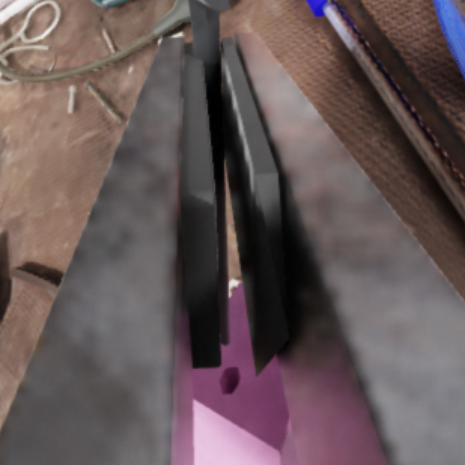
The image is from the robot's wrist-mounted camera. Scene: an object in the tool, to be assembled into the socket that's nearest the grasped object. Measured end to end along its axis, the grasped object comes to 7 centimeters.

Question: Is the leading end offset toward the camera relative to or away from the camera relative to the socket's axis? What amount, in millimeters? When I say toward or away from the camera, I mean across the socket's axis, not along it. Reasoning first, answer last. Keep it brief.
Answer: Leading end at (227, 343), socket at (229, 379)
Gap along the axis ≈ 10.5 mm
Pushed straight in, it lands at (230, 387)
Its miss has a component of 8.0 px toward the camera
Scale that way ≈ 5.15 px/mm
Offset = 8.0 / 5.15 = 1.6 mm
Final answer: Toward, 1.6 mm

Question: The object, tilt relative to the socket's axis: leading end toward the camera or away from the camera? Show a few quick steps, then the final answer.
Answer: If it were straight, the object would be seen about 42° from end-on
It's seen about 40° from end-on
Its back end leans 42 - 40 = 2° toward the camera, so its leading end points away from the camera
Final answer: Away

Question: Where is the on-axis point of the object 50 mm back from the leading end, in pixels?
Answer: (208, 98)

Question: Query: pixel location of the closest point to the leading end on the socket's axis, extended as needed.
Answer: (227, 336)
